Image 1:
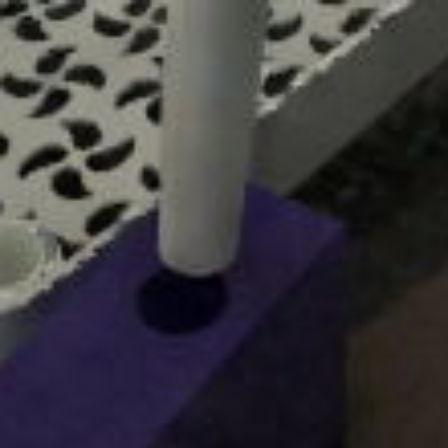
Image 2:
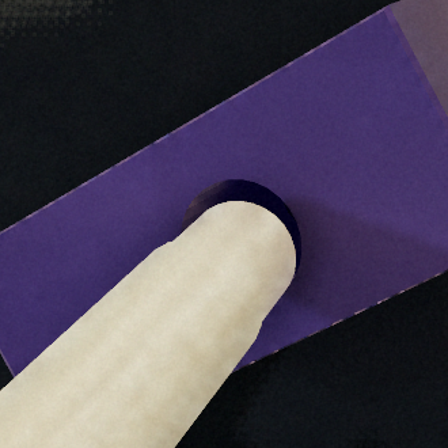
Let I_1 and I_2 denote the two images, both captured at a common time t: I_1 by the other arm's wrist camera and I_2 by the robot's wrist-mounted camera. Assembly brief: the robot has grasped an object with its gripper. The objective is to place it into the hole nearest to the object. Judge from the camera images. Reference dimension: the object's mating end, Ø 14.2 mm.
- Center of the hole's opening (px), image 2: [240, 243]
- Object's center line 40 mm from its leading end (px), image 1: [214, 53]
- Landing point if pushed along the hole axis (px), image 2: [268, 236]

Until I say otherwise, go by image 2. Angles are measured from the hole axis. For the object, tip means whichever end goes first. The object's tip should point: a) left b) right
b

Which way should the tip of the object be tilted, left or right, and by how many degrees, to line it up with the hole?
Right, 5 degrees
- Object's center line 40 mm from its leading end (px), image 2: [120, 387]
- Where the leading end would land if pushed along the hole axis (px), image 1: [200, 285]

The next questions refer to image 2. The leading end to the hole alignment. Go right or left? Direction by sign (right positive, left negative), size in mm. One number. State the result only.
-3.5

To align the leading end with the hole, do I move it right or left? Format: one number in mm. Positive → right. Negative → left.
-3.5
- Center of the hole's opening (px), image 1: [182, 298]
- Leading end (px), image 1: [197, 250]

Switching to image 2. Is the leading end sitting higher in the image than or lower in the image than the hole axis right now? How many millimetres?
Higher, 1.2 mm
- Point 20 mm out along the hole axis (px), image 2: [172, 287]

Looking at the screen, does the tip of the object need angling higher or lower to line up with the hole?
Lower

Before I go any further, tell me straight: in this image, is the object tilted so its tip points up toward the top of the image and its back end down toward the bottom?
Yes
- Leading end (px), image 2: [243, 252]
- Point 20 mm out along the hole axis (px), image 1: [175, 206]
